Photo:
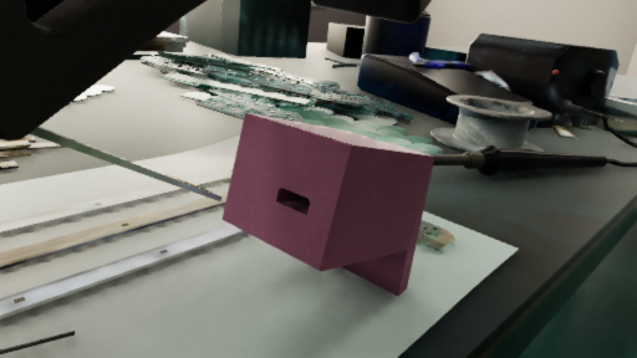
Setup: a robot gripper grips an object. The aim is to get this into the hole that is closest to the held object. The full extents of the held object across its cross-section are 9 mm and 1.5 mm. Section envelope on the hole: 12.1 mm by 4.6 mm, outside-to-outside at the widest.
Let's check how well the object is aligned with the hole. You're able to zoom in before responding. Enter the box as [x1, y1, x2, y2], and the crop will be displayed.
[110, 10, 390, 290]
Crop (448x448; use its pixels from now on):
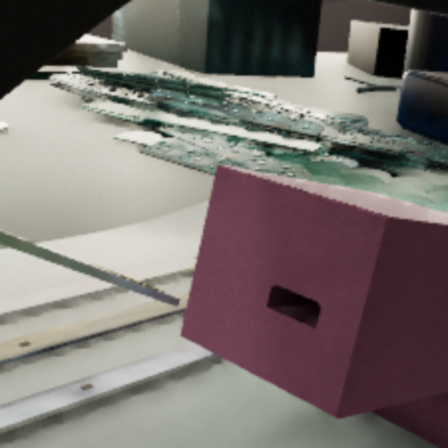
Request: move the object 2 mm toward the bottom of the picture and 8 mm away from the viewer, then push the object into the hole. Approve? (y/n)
No. That move goes the wrong way. Swing the object's tail end 12 degrees toward the bottom of the picture and 18 degrees away from the viewer, pivoting on its leading end. Shift the object 2 mm toward the bottom of the picture and 8 mm toward the viewer. Then slide it straight in.
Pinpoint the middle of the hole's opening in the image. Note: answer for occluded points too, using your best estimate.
(293,305)
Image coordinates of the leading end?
(156,294)
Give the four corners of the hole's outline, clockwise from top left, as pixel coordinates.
(272,283), (322,303), (315,328), (266,306)
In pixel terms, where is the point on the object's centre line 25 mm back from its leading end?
(49,254)
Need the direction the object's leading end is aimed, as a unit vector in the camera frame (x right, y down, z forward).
[0.33, 0.23, 0.92]
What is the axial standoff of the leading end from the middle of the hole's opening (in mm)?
24 mm
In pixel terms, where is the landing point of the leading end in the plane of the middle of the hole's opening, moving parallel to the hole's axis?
(261,292)
